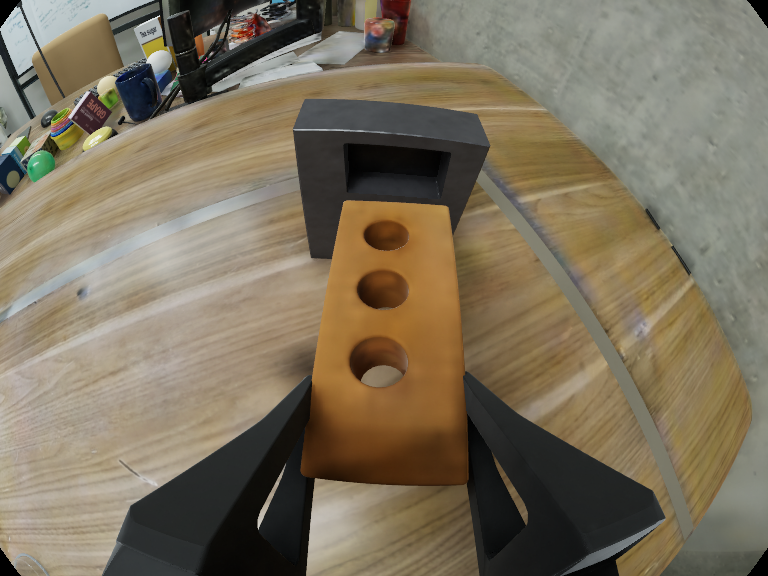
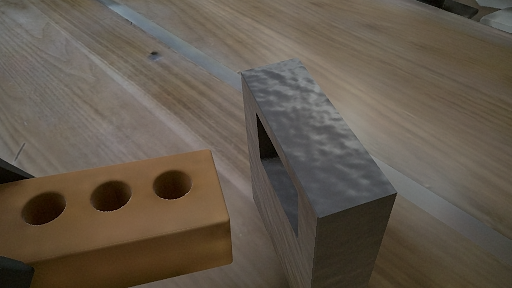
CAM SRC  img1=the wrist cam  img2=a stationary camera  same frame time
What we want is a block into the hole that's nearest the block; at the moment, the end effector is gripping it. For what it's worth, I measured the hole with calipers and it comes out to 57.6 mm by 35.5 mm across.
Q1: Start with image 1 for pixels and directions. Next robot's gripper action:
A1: Tilt the block's back end 3.1° to the right and 5.4° further from the camera, pivoting on its leading end. Roll it 4.9° clockwise, as seen from its back end. Move the block 8.9 mm nearer to the camera. Then slide it straight in.

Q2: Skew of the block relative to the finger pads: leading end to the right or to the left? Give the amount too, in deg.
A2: 4.4° right

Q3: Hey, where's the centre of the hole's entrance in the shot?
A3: x=396, y=172

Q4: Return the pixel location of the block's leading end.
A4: x=396, y=223

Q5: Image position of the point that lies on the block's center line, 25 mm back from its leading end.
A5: x=395, y=262

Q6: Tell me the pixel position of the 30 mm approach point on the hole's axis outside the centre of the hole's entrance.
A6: x=397, y=212

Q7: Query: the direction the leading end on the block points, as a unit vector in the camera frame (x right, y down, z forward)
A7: [0.06, -0.82, 0.56]

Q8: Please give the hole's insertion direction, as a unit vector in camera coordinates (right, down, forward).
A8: [0.00, -0.87, 0.49]

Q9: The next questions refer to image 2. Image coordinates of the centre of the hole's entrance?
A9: x=276, y=173

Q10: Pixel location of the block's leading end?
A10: x=221, y=203

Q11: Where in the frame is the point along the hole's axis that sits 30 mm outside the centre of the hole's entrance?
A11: x=218, y=191

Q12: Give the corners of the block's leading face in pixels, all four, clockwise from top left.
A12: x=210, y=147, x=231, y=223, x=233, y=263, x=214, y=187

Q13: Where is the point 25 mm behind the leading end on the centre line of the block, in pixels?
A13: x=171, y=212

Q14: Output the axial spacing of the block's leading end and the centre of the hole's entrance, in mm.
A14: 29.5

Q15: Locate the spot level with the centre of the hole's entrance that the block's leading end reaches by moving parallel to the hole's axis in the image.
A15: x=277, y=186

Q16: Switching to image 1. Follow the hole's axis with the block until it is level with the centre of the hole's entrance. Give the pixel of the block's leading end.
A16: x=395, y=184

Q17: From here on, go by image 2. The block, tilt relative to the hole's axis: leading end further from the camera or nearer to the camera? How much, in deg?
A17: 1.5° further

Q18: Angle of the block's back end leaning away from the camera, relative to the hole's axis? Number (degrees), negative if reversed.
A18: -1.5

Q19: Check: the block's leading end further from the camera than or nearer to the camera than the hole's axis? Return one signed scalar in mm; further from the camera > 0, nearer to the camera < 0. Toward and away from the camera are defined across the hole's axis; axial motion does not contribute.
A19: 6.7

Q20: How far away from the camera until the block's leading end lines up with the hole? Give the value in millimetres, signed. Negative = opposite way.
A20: -6.7
